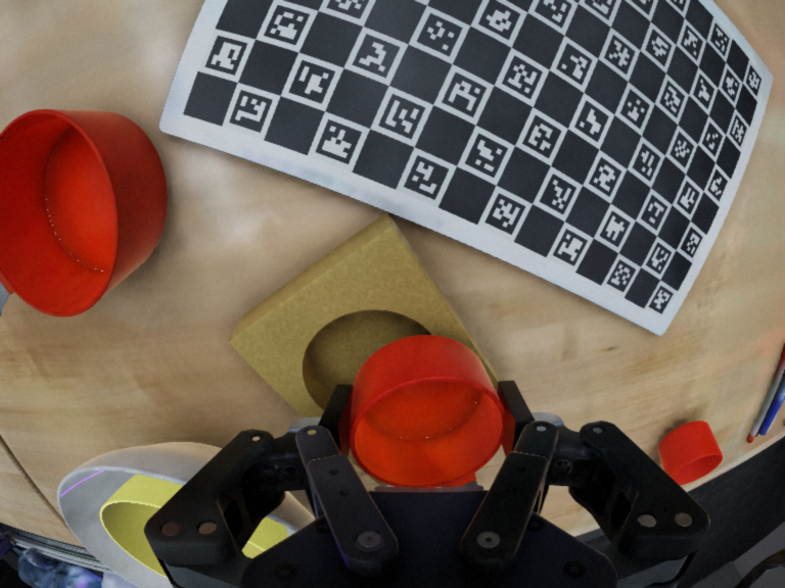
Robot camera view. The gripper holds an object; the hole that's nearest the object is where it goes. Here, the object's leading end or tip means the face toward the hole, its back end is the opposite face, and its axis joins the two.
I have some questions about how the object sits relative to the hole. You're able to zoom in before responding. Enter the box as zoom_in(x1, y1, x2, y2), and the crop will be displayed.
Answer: zoom_in(210, 158, 640, 588)
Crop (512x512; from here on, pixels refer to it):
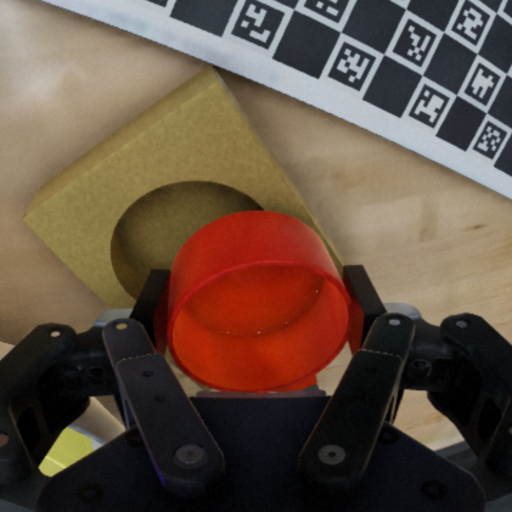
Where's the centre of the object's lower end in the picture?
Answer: [250, 276]
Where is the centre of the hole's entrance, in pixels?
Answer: [194, 256]
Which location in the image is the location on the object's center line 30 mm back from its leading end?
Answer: [261, 330]
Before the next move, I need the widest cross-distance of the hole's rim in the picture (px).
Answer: 168 px
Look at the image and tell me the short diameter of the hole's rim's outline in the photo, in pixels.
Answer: 138 px
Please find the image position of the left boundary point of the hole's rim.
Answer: [112, 266]
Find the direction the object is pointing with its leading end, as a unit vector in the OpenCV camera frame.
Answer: [-0.07, -0.40, 0.91]
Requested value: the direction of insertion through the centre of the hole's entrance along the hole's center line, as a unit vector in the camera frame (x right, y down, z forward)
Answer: [-0.07, -0.40, 0.91]
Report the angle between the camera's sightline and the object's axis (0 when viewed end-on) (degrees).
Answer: 39°
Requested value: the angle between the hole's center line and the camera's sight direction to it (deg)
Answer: 35°
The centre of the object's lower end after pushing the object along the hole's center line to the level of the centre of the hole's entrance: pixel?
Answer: [249, 273]
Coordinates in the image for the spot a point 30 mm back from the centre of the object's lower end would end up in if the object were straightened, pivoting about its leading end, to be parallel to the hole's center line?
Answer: [261, 329]
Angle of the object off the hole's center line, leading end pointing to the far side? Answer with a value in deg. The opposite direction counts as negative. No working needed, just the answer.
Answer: 0
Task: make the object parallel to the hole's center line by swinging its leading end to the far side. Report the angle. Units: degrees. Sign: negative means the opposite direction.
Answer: 0
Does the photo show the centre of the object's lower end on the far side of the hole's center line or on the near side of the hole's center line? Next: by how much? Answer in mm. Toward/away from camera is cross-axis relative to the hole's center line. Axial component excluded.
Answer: far side, 11.3 mm
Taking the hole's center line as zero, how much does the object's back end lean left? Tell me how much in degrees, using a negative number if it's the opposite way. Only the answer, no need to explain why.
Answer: 0
